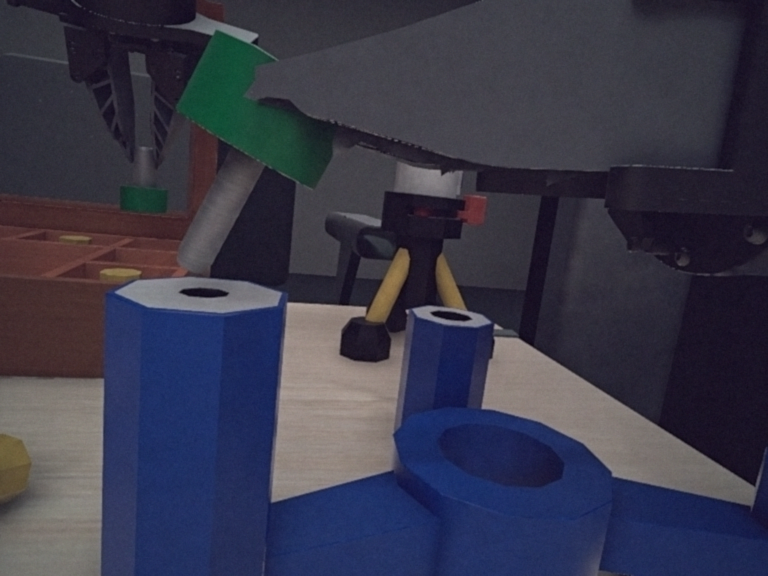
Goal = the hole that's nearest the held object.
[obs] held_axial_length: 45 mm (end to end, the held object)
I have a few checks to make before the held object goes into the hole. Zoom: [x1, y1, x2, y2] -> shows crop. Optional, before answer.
[90, 160, 290, 360]
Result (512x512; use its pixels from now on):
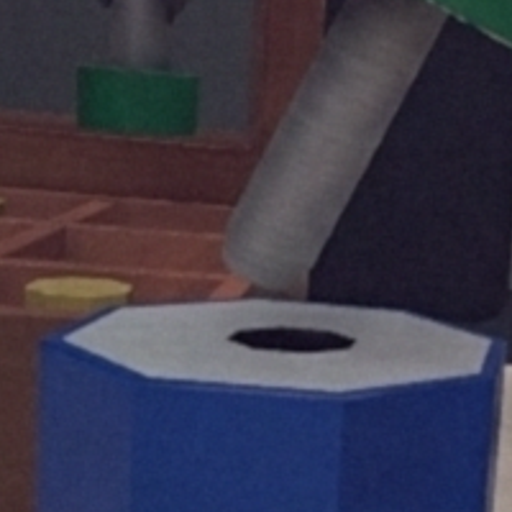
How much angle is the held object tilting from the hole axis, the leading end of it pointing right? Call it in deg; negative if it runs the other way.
-23
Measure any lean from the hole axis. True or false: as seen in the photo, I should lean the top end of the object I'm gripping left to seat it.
True
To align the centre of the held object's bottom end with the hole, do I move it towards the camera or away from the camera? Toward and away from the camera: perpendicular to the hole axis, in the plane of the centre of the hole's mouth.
Away
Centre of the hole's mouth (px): (293, 339)
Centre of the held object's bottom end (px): (253, 275)
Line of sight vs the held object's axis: 74 degrees
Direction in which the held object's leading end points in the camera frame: [-0.51, 0.85, 0.13]
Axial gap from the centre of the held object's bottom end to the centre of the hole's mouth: 5.8 mm
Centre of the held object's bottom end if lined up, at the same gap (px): (296, 274)
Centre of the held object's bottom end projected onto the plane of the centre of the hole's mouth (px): (250, 342)
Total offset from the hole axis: 3.8 mm
